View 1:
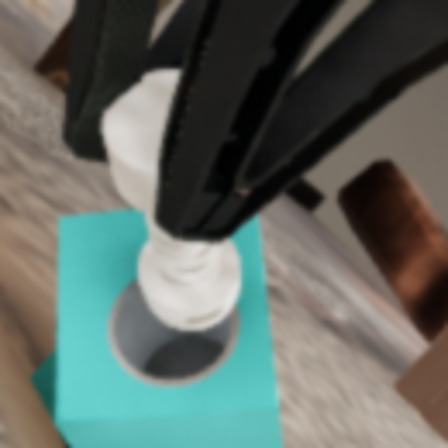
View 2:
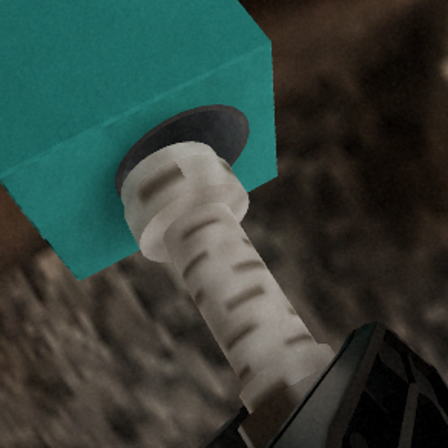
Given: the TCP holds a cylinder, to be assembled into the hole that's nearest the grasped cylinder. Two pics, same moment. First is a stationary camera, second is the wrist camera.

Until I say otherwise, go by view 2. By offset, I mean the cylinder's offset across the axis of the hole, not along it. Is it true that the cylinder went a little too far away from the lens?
No

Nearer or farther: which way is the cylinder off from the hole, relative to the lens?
Nearer

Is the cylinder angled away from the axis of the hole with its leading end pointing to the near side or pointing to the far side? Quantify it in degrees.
3° to the far side

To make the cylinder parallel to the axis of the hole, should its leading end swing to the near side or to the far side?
Near side

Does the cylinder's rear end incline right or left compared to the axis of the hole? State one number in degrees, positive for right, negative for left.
-1

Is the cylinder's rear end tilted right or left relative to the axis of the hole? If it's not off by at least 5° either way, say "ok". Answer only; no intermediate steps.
ok
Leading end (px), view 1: (191, 291)
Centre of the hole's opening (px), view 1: (172, 324)
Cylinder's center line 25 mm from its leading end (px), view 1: (181, 220)
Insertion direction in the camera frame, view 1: [0.22, 0.49, 0.84]
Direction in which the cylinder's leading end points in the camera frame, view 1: [0.17, 0.52, 0.84]
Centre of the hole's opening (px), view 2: (184, 159)
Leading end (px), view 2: (168, 177)
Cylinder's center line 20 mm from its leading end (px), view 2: (226, 277)
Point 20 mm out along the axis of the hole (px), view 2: (242, 252)
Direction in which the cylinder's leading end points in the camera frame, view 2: [-0.53, -0.66, 0.54]
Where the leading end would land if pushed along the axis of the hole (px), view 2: (156, 157)
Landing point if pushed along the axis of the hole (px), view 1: (194, 301)

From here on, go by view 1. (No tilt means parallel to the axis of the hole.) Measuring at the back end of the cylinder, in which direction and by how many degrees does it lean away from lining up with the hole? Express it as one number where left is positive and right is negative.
-3°

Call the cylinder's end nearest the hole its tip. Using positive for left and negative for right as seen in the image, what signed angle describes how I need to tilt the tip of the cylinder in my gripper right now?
-3°
